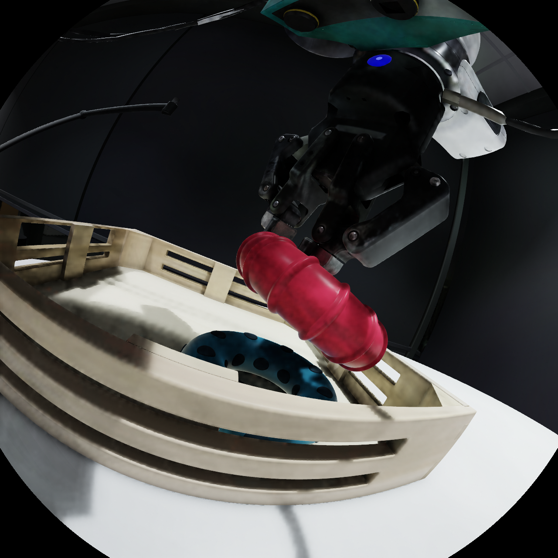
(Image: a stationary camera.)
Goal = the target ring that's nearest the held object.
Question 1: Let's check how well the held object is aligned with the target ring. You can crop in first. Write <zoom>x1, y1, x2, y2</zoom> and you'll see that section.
<zoom>100, 180, 420, 500</zoom>
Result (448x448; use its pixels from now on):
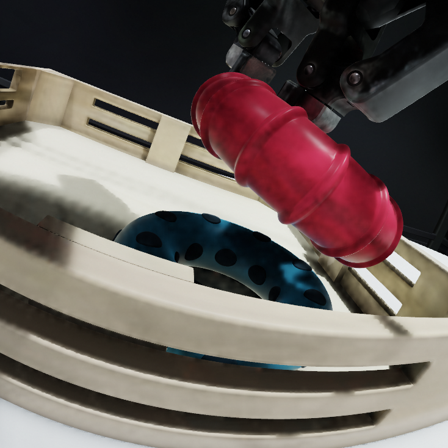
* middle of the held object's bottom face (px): (272, 197)
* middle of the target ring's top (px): (236, 254)
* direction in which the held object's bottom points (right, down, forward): [-0.66, 0.75, 0.02]
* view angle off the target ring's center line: 66°
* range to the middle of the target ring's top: 13.0 cm

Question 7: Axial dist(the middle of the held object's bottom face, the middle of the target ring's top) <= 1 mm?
no
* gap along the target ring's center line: 27 mm
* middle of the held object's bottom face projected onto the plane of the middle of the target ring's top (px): (246, 254)
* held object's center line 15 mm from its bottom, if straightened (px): (287, 162)
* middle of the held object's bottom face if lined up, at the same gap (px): (262, 195)

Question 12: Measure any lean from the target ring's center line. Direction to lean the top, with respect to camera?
Toward the camera.

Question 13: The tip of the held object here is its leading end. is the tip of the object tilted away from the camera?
no

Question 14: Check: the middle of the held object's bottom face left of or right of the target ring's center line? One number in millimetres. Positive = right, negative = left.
+4

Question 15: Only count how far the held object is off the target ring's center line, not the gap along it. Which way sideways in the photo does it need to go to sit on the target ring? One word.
left

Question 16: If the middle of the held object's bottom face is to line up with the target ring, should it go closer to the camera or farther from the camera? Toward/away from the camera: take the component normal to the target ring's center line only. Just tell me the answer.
closer

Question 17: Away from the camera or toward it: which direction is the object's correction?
Toward the camera.

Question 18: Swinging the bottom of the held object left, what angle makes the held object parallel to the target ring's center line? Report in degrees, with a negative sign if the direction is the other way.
-18
